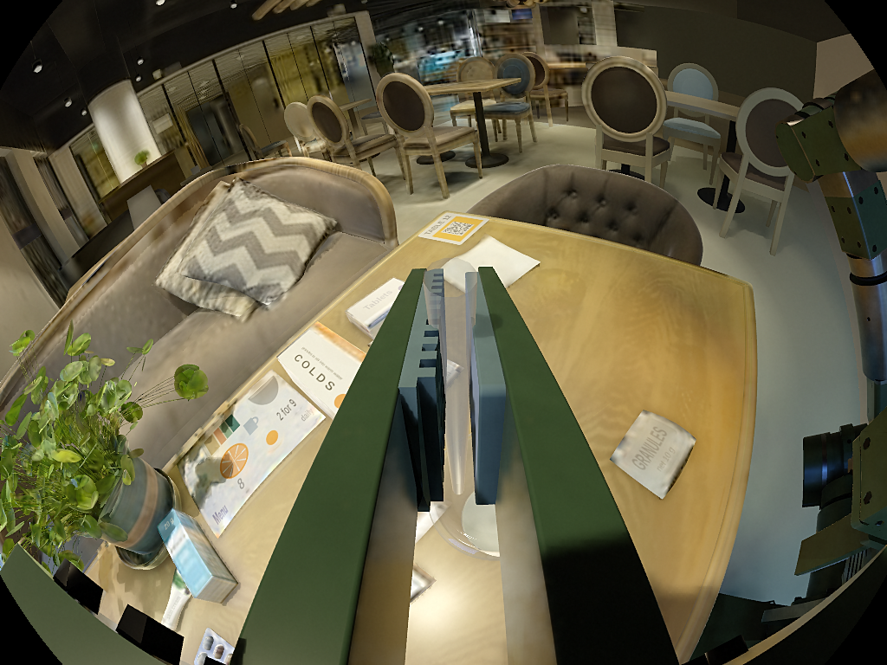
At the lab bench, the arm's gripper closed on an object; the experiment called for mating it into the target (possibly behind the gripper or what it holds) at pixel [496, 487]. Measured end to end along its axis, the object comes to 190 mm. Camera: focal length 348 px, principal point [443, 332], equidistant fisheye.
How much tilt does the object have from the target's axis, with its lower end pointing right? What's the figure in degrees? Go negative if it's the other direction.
-5
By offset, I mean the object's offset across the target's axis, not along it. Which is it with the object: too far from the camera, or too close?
Too far from the camera, 6.1 mm.
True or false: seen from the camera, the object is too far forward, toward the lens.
False
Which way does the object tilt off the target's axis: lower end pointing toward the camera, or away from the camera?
Away
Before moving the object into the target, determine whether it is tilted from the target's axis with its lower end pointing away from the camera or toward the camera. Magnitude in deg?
Away, 13 degrees
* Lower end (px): [458, 489]
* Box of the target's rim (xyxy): [445, 442, 548, 537]
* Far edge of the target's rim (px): [482, 444]
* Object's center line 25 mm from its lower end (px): [458, 483]
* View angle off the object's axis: 8 degrees
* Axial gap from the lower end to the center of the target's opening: 1.4 mm
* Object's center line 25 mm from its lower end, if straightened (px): [452, 475]
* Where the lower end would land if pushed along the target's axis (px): [458, 489]
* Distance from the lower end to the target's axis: 24.0 mm
